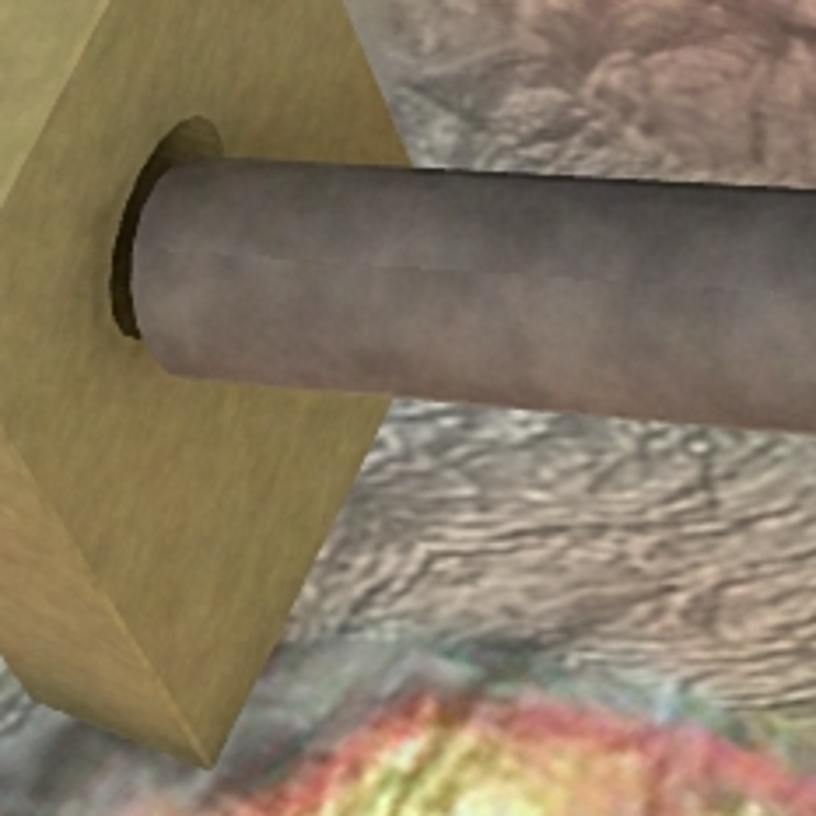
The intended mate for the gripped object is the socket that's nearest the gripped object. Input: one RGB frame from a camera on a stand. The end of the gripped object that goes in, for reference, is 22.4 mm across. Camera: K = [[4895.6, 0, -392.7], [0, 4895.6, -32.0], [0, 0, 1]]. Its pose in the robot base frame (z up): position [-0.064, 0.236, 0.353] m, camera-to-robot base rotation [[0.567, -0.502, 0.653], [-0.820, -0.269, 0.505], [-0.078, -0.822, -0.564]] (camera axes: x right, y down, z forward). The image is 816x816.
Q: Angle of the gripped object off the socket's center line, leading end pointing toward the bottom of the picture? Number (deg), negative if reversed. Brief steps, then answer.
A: Leading end at [194, 267]
50 mm back along its center line: [645, 300]
If it were straight, that would be at [661, 426]
The difference has a component of 114.4 px toward the top of the picture
At about 10.68 px/mm, that's 114.4 / 10.68 = 10.7 mm
Its tail end leans asin(10.7 / 50) = 12° that way, so its leading end points toward the bottom of the picture
So: 12
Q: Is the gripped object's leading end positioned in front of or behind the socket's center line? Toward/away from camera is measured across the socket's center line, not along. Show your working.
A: Leading end at [194, 267], socket at [167, 227]
Gap along the axis ≈ 5.9 mm
Pushed straight in, it lands at [143, 250]
Its miss has a component of 16.5 px toward the viewer
Scale that way ≈ 3.96 px/mm
Offset = 16.5 / 3.96 = 4.2 mm
So: In front
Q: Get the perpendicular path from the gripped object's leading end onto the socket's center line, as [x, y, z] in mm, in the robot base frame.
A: [5.1, 0.0, -0.6]
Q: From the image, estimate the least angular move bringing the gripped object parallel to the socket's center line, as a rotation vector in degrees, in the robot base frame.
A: [17, 0, 0]
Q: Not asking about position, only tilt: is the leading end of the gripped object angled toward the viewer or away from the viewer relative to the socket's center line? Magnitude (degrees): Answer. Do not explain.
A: Away, 12 degrees
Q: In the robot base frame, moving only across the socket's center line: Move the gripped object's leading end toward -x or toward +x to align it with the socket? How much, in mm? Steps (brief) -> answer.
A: Move toward the bottom of the picture ≈ -2.9 mm, along [-0.67, 0.00, -0.74]
Move away from the viewer ≈ 4.2 mm, along [0.74, 0.00, -0.67]
x: -2.9 × -0.67 + 4.2 × 0.74 = 5.1 mm
So: +x, 5.1 mm
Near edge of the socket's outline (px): [122, 212]
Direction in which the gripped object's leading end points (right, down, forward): [-0.76, -0.02, 0.65]
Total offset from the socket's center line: 5.1 mm
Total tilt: 17 degrees
